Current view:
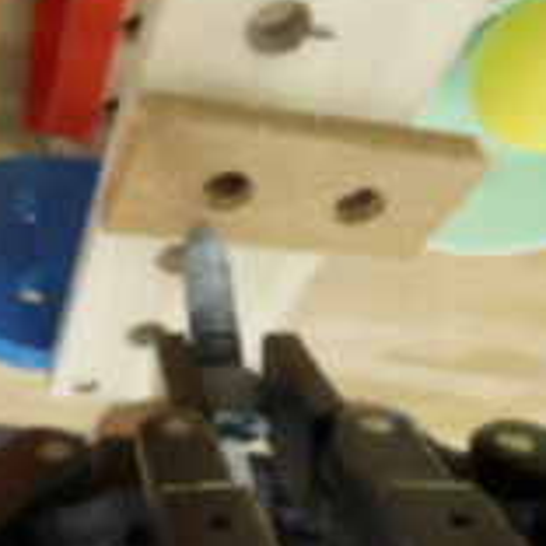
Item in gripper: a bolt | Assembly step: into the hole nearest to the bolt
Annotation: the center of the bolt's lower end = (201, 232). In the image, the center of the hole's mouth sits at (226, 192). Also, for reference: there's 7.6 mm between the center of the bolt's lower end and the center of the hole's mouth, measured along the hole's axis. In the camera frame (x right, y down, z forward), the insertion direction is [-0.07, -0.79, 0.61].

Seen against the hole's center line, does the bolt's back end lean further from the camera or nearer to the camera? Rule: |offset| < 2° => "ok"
ok
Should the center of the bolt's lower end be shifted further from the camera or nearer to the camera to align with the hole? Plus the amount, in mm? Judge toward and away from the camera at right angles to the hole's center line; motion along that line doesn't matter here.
Nearer, 3.6 mm
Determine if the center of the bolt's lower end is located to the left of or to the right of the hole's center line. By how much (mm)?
Left, 8.0 mm
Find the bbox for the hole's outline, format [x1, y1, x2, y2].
[199, 173, 253, 210]
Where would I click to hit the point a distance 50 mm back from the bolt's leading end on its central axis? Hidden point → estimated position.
(225, 421)
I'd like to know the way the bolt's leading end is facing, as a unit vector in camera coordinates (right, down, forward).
[-0.01, -0.79, 0.62]
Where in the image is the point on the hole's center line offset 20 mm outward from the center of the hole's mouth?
(242, 257)
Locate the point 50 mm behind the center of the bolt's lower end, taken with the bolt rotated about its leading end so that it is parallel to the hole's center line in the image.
(240, 420)
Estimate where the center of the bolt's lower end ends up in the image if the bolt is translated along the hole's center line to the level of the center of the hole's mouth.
(196, 208)
